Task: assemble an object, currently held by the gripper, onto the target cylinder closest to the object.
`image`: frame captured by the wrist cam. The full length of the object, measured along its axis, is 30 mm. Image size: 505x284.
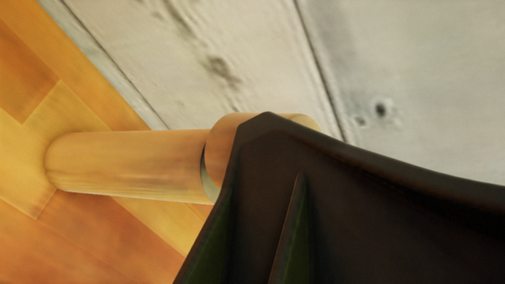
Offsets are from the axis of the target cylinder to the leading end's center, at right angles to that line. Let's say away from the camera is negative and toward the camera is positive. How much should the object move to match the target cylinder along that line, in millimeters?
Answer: -6.0 mm
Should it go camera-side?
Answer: No.
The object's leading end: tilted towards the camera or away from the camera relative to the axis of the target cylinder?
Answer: away
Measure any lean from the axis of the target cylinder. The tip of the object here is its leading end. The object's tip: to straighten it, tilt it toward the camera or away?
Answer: Toward, by 17°.
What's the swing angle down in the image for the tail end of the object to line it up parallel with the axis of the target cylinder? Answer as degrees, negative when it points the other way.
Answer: -5
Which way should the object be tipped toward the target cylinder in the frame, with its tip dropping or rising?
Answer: dropping
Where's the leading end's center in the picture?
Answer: [236, 152]
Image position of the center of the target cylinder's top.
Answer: [223, 166]
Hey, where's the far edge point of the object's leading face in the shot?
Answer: [264, 154]
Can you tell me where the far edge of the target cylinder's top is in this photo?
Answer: [243, 166]
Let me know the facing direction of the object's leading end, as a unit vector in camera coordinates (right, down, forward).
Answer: [-0.69, -0.07, 0.72]
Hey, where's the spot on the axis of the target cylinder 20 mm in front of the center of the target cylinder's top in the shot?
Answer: [270, 168]
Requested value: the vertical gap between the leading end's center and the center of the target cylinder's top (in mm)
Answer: 9.4 mm
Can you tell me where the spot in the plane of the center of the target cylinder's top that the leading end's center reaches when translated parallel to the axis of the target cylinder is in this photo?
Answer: [215, 152]
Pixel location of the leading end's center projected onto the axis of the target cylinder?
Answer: [244, 167]
